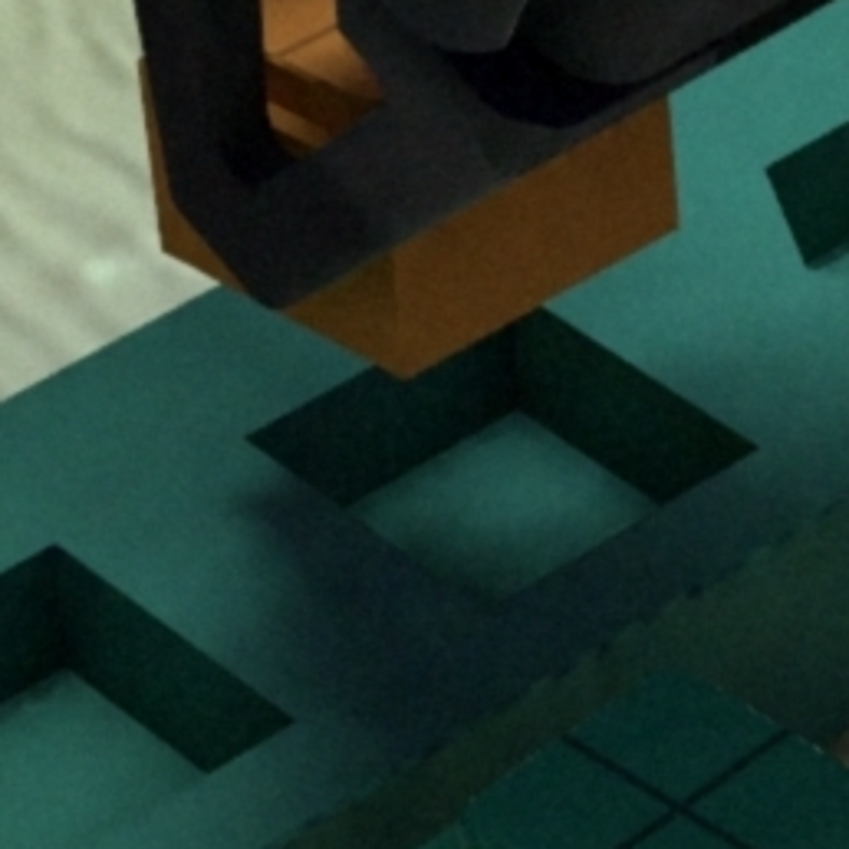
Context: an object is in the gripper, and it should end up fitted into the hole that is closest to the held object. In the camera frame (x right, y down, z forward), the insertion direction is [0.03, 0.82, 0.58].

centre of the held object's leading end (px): (419,240)
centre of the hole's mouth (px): (500,443)
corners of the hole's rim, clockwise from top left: (242,438), (513,287), (760,448), (487,609)
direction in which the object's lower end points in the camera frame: [0.09, 0.86, 0.50]
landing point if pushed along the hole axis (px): (429,505)
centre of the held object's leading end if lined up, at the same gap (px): (493,179)
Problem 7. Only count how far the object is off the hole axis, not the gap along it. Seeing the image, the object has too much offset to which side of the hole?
The left
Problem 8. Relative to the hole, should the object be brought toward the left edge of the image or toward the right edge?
It should be brought toward the right edge.
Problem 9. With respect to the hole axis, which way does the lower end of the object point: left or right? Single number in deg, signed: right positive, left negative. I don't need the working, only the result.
3
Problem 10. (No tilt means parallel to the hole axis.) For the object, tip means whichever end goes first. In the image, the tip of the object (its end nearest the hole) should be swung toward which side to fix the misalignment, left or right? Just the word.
left
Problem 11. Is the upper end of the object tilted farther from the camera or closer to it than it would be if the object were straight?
farther
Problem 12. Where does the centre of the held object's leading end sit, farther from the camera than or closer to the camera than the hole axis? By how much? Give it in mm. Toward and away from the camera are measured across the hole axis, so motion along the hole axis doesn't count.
closer, 9 mm
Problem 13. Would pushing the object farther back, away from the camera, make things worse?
No
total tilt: 6°
